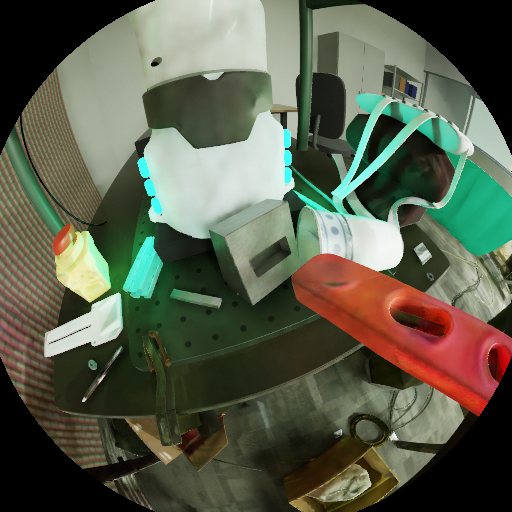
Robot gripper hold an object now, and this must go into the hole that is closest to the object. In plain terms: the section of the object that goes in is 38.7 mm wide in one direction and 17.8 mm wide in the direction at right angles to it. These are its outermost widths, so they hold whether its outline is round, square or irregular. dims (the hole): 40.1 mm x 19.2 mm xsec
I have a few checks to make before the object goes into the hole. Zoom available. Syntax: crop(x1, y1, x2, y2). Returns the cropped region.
crop(200, 150, 500, 450)
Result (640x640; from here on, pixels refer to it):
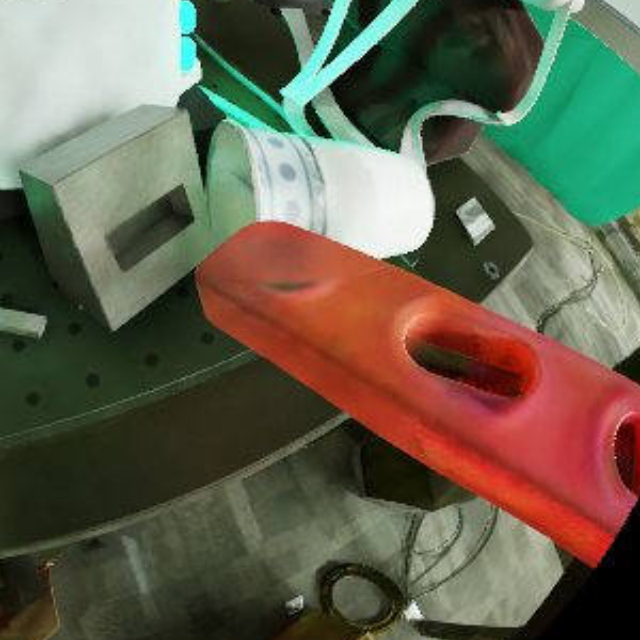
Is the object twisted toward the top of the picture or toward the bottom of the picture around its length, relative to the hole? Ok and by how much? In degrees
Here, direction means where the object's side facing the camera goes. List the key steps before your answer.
Across its leading end, its midline runs from (197, 283) to (253, 239)
Matched to the hole, that would run from (197, 284) to (253, 238)
So it's rolled about 2° toward the top of the picture
Answer: Up, 2°
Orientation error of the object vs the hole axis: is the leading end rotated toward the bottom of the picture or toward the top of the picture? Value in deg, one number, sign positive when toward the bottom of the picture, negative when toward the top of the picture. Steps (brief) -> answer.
Leading end at (227, 260)
50 mm back along its center line: (371, 336)
If it were straight, that would be at (373, 331)
The difference has a component of 5.1 px toward the bottom of the picture
At about 4.08 px/mm, that's 5.1 / 4.08 = 1.2 mm
Its tail end leans asin(1.2 / 50) = 1° that way, so its leading end points toward the top of the picture
Answer: -1
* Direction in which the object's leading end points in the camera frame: [-0.58, -0.33, 0.75]
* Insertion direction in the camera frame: [-0.59, -0.30, 0.75]
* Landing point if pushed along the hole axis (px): (154, 225)
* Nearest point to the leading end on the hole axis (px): (226, 262)
